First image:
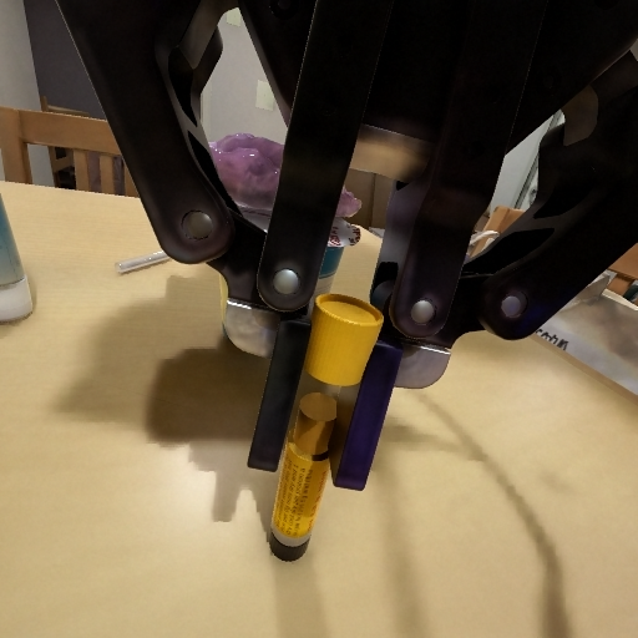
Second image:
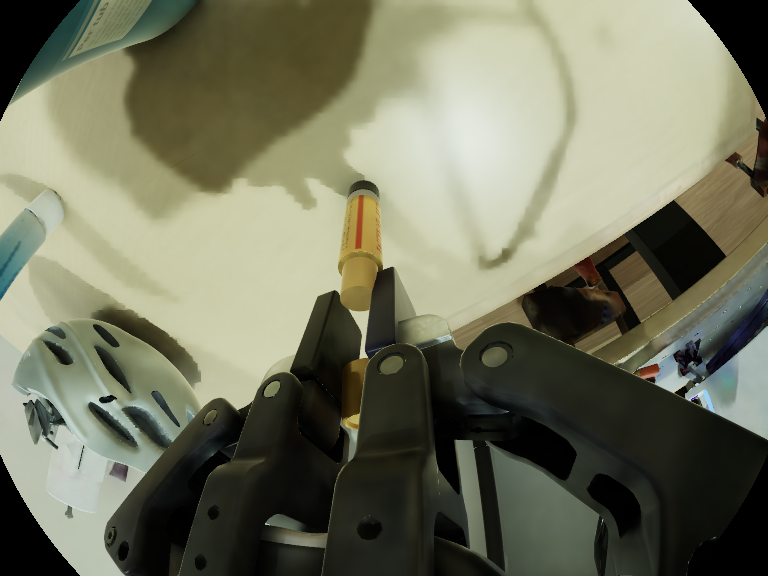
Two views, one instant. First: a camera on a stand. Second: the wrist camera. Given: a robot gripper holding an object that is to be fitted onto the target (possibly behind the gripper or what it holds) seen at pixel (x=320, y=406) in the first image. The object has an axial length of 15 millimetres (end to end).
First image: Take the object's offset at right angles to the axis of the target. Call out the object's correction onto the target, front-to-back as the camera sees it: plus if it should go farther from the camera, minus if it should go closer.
+8 mm

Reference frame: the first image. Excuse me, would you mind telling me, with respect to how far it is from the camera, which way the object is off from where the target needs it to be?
Too near the camera

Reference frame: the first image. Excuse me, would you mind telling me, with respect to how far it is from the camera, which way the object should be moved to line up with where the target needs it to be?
Farther from the camera

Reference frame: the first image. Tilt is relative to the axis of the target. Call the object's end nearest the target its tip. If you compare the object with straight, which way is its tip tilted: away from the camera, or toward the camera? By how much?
Toward the camera, 3 degrees

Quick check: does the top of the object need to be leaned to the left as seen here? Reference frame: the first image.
Yes.

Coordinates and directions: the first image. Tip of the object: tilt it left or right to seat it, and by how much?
Right by 3°

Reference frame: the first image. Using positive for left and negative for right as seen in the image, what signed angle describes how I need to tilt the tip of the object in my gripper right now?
-3°
